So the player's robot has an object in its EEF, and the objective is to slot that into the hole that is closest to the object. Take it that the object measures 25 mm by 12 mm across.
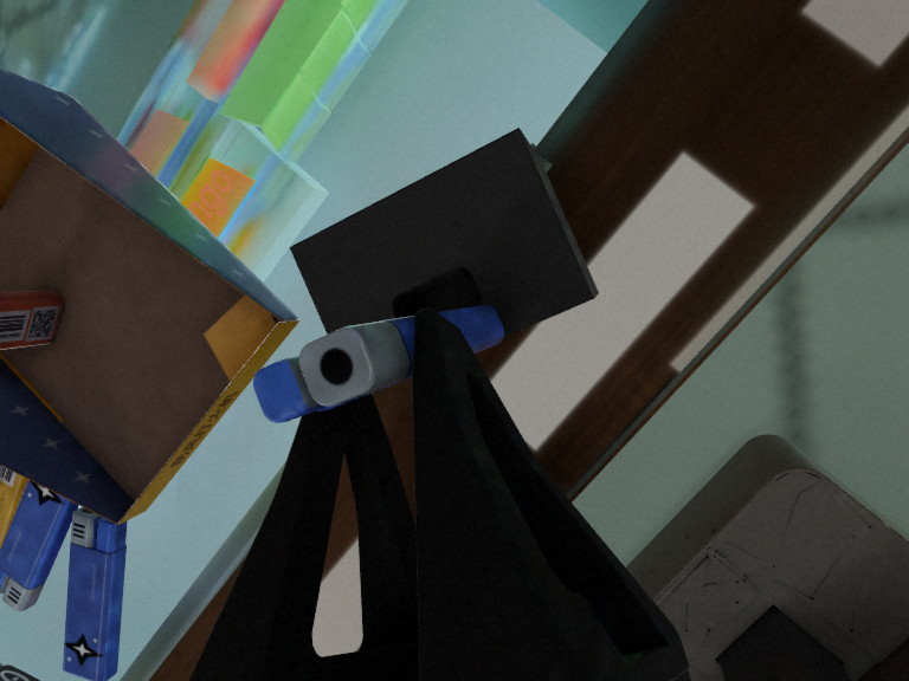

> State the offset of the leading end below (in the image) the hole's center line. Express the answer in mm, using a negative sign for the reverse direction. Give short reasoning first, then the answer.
Leading end at (462, 336), hole at (436, 303)
Gap along the axis ≈ 11.3 mm
Pushed straight in, it lands at (471, 332)
Its miss has a component of 29.0 px down in the image
Scale that way ≈ 3.21 px/mm
Offset = 29.0 / 3.21 = 9.0 mm
Answer: 9.0

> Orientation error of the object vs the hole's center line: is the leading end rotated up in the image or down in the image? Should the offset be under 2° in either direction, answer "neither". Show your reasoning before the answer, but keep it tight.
Leading end at (462, 336)
50 mm back along its center line: (388, 356)
If it were straight, that would be at (408, 358)
The difference has a component of 0.6 px up in the image
At about 4.56 px/mm, that's 0.6 / 4.56 = 0.1 mm
Its tail end leans asin(0.1 / 50) = 0° that way
Answer: neither

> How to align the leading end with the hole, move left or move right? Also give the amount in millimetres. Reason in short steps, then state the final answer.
Leading end at (462, 336), hole at (436, 303)
Gap along the axis ≈ 11.3 mm
Pushed straight in, it lands at (471, 332)
Its miss has a component of 35.2 px right
Scale that way ≈ 3.12 px/mm
Offset = 35.2 / 3.12 = 11.3 mm
Answer: 11.3 mm left

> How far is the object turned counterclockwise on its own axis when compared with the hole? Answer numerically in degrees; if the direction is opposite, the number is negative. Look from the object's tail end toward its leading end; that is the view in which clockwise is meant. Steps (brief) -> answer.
Across its leading end, its midline runs from (455, 317) to (470, 355)
Matched to the hole, that would run from (454, 317) to (470, 355)
So it's rolled about 1° clockwise
Answer: -1

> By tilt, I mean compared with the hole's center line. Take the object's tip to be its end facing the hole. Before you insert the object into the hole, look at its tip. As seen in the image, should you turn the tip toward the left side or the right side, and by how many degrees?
The left side, 5 degrees

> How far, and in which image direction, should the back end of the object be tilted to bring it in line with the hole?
5° to the right
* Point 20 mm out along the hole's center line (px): (416, 306)
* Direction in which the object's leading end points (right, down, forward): [0.33, -0.10, 0.94]
